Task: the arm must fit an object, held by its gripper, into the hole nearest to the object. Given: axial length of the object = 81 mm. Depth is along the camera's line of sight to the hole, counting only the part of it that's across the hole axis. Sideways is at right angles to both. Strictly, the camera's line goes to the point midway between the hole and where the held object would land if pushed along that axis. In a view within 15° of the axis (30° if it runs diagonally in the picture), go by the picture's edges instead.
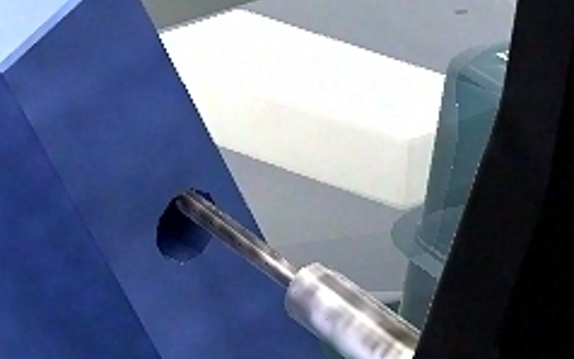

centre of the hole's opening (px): (187, 226)
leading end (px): (183, 198)
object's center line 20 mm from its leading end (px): (315, 295)
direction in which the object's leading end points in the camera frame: [-0.52, -0.44, 0.73]
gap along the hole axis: 0.0032 m
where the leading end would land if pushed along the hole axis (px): (162, 187)
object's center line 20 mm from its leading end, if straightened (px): (321, 268)
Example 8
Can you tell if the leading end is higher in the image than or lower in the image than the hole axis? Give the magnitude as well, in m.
0.0023 m higher
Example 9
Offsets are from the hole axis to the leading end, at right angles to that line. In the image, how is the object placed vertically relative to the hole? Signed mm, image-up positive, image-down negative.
+2.3 mm
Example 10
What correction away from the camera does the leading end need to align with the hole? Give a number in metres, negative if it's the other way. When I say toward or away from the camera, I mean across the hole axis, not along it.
0.0054
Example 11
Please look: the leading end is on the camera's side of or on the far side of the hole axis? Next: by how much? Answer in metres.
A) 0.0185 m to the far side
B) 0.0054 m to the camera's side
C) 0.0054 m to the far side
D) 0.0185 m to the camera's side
B
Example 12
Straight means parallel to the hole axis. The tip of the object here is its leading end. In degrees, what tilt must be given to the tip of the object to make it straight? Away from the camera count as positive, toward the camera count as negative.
+3°
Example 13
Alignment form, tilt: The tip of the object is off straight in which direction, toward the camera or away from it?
The tip is off straight by 3° toward the camera.
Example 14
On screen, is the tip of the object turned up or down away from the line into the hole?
up
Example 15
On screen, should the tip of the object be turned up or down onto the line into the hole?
down
